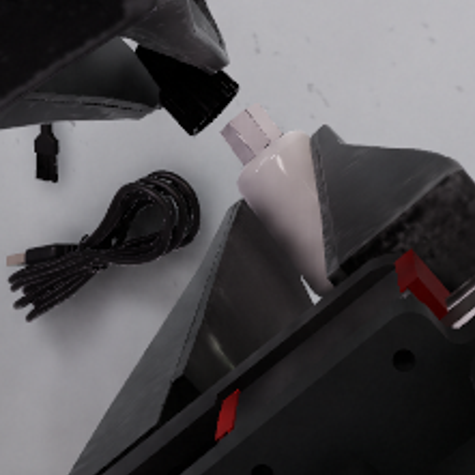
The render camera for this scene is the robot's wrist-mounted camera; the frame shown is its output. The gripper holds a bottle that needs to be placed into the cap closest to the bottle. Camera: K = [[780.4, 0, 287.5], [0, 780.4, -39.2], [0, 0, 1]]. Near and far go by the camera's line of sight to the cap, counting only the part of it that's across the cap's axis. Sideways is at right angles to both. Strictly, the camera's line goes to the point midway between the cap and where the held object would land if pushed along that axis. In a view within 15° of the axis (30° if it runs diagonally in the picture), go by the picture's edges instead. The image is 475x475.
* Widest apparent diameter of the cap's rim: 59 px
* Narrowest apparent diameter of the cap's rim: 7 px
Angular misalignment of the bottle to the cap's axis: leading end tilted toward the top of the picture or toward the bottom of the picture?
Up
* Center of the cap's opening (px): (216, 112)
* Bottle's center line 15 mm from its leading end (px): (280, 171)
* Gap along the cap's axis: 0.0051 m
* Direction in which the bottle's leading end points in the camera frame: [-0.62, -0.72, 0.30]
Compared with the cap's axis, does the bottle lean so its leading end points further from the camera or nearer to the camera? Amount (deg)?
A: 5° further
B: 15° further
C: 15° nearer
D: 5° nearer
A
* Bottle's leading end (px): (240, 118)
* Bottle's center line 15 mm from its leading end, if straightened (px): (287, 165)
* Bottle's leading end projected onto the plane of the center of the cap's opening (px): (224, 103)
